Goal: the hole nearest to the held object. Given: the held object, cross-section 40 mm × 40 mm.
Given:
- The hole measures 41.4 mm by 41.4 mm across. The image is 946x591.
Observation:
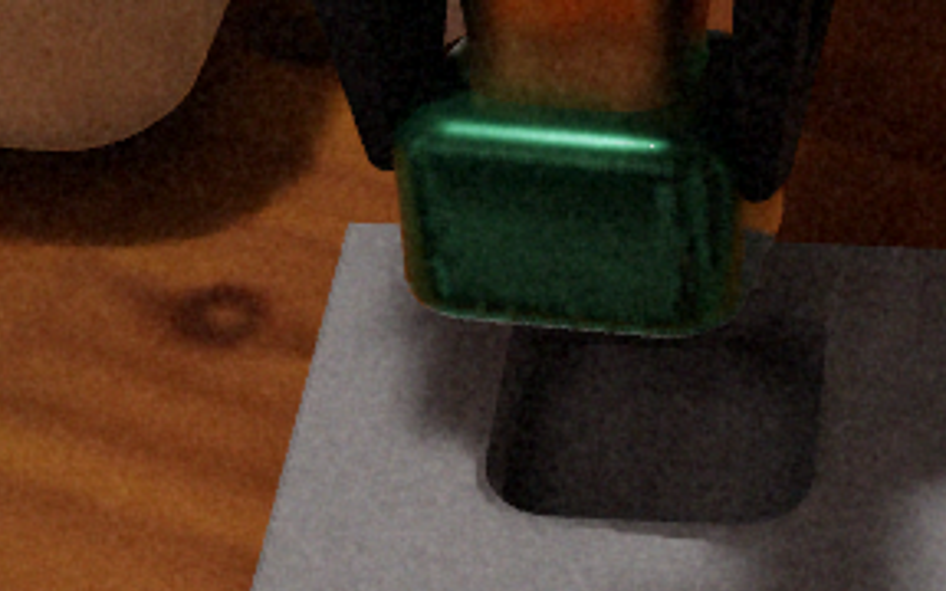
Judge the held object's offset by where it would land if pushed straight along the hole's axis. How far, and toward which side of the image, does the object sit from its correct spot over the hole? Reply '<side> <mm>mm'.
left 5.5mm
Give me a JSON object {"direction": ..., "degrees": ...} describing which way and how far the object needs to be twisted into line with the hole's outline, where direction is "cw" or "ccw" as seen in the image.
{"direction": "ccw", "degrees": 6}
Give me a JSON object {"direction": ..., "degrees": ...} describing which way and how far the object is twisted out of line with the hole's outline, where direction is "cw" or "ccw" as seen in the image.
{"direction": "cw", "degrees": 6}
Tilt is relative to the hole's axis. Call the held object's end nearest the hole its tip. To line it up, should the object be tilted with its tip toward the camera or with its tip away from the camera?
Tilt it 18° with its tip away from the camera.
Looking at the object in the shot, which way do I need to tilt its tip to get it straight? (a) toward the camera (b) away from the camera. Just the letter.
b
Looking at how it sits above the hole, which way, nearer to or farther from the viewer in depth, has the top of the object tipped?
Away from the viewer
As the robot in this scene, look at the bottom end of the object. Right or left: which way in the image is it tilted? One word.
left
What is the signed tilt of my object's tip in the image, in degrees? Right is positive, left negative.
-3°
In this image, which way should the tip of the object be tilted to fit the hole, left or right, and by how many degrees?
Right, 3 degrees
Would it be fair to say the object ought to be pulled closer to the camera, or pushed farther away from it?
pulled
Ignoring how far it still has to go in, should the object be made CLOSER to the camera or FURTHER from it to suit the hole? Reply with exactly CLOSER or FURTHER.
CLOSER
